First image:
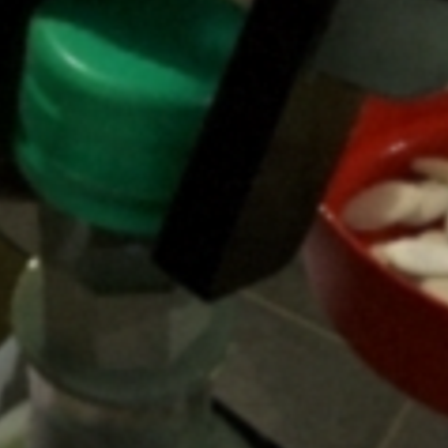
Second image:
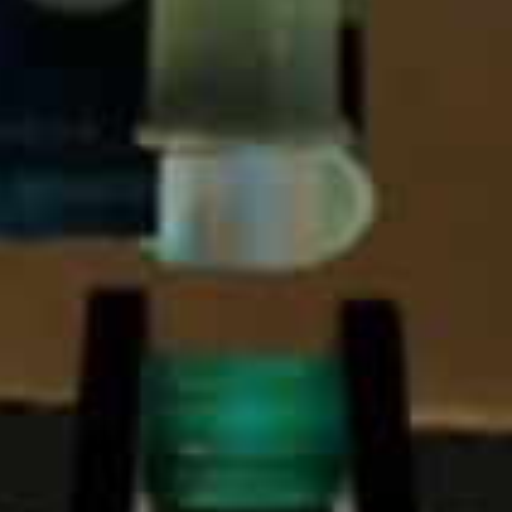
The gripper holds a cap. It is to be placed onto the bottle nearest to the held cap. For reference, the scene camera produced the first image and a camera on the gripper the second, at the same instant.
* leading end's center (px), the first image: (131, 157)
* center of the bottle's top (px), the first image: (125, 226)
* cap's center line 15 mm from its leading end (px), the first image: (153, 42)
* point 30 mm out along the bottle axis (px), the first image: (132, 28)
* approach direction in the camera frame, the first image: [0.03, 0.77, 0.64]
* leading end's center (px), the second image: (241, 353)
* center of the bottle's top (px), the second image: (240, 260)
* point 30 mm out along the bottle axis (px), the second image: (235, 501)
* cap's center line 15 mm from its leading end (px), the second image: (240, 479)
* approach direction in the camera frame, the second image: [0.02, -1.00, -0.01]
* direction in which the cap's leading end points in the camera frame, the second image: [0.01, -0.98, 0.19]
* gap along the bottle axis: 11.6 mm
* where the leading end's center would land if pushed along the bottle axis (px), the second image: (243, 260)
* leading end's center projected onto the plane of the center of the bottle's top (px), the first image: (128, 228)

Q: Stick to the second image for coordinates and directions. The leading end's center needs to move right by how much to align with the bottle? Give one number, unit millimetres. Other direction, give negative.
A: -0.4

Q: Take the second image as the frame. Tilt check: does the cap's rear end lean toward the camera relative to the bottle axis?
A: yes

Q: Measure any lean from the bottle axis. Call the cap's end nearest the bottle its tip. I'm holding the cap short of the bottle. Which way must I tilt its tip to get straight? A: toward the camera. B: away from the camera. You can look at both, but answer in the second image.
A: A
